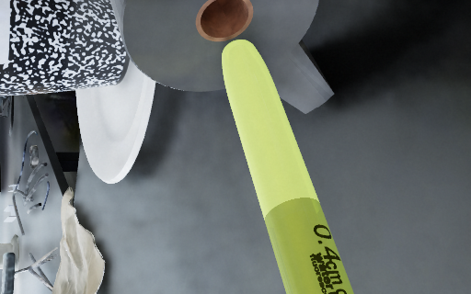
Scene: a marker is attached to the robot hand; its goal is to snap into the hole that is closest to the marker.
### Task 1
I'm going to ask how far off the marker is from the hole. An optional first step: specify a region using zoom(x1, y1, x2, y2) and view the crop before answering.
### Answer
zoom(160, 0, 390, 230)
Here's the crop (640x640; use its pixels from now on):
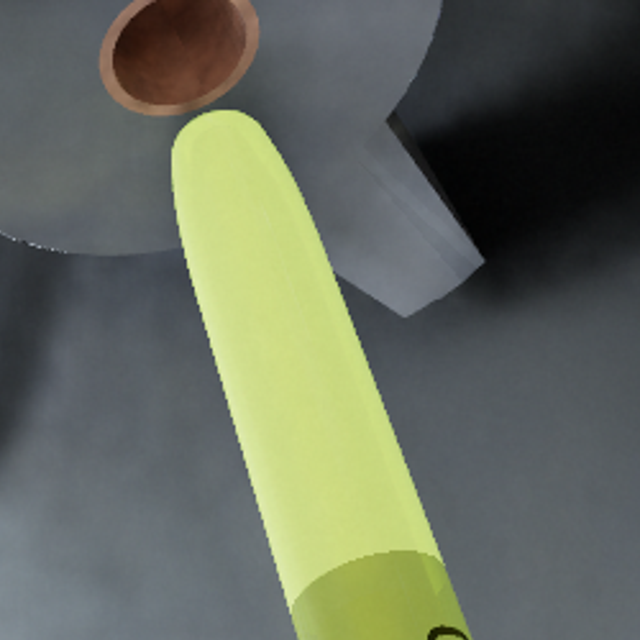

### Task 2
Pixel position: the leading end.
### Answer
[215, 140]

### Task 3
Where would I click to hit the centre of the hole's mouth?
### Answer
[180, 49]

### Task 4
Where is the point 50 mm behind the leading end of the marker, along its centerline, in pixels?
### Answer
[364, 583]

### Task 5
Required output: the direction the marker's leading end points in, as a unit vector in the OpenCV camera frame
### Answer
[-0.23, -0.79, 0.57]

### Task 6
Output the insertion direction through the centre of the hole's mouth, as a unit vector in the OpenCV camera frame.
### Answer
[-0.31, -0.75, 0.58]

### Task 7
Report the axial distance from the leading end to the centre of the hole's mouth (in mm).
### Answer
5 mm

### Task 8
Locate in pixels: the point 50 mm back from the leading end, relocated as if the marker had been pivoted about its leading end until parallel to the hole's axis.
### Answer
[415, 562]

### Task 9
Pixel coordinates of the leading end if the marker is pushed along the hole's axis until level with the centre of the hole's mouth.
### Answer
[200, 108]

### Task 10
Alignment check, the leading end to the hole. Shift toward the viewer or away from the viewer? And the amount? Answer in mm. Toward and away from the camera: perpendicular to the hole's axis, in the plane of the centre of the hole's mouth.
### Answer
Toward, 8 mm

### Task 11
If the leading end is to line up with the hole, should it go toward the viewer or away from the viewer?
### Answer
Toward

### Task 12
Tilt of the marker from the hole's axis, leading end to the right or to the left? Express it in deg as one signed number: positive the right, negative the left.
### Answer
+5

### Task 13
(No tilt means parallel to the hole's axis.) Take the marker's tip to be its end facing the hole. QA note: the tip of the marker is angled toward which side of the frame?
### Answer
Right

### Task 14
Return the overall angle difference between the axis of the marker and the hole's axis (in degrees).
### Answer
5°
